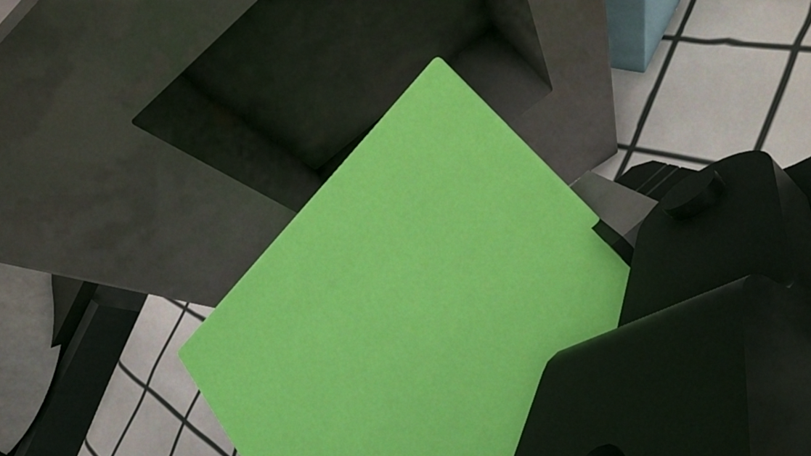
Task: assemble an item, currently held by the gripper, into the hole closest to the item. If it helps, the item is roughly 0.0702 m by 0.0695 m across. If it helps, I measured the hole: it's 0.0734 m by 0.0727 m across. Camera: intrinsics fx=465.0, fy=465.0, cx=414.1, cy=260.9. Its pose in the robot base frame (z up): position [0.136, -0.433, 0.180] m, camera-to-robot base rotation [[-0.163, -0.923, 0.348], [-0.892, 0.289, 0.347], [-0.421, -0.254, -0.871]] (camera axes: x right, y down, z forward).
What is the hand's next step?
Tilt the item's back end 10° left and 12° closer to the camera, pivoting on its leading end. Twist it 7° clockwise, as seen from its back end. Shift the item 16.4 mm right and 12.6 mm closer to the camera. Then slide it straight in.
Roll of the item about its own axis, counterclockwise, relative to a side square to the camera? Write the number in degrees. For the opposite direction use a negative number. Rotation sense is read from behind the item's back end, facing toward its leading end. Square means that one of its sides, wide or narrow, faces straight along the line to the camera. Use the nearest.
19
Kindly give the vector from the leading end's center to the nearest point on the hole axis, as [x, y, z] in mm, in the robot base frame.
[5.9, -17.6, 9.2]
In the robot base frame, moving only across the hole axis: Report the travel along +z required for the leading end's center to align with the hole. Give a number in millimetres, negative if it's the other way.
9.2
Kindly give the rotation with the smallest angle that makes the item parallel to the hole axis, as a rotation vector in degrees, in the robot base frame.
[-4, 13, -7]
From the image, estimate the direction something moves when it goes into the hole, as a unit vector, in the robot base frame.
[0.95, 0.32, 0.00]
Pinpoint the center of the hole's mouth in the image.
(388, 102)
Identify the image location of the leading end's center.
(381, 232)
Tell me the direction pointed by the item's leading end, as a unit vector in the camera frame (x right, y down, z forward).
[-0.62, -0.75, 0.24]
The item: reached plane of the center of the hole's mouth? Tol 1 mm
no
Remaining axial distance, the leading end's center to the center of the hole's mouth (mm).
20.8 mm
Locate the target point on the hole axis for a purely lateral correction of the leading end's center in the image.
(430, 166)
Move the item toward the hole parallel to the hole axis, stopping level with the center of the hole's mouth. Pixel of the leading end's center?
(348, 169)
